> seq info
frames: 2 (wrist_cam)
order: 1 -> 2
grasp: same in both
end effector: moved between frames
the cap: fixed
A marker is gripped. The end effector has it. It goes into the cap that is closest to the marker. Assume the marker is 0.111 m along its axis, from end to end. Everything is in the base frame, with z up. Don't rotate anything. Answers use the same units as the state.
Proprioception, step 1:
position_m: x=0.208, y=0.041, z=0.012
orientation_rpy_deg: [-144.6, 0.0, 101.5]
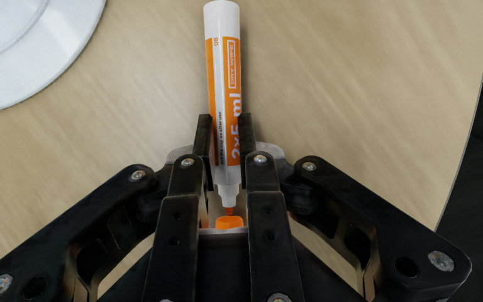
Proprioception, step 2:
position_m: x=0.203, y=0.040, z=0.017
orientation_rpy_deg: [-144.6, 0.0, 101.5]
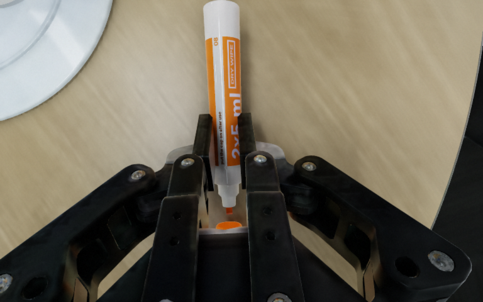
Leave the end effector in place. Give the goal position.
x=0.203, y=0.040, z=0.017
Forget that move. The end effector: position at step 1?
x=0.208, y=0.041, z=0.012
